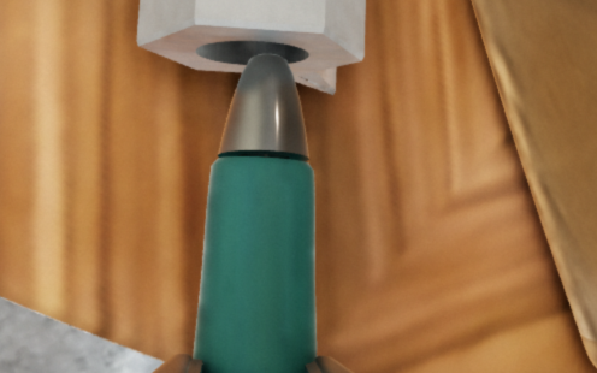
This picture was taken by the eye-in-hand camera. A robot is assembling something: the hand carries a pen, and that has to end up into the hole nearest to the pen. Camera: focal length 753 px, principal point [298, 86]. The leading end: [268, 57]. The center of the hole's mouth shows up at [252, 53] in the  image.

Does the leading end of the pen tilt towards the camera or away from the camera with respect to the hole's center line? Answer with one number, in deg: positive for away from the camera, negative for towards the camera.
4
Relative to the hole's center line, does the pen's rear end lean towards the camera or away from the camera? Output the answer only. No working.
Towards
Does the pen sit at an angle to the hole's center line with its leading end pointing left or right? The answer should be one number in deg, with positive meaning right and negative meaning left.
0
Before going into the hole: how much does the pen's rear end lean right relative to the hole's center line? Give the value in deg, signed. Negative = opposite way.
0
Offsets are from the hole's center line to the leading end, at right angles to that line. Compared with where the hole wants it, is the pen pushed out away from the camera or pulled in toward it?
Pulled in
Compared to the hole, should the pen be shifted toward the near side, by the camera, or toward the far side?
Toward the far side, 4 mm.
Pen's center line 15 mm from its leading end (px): [261, 209]
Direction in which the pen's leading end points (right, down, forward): [0.03, -0.97, 0.25]
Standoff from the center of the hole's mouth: 1 mm
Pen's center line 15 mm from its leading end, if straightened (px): [261, 210]
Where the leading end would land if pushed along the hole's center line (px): [268, 45]
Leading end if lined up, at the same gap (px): [251, 65]
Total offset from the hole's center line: 4 mm
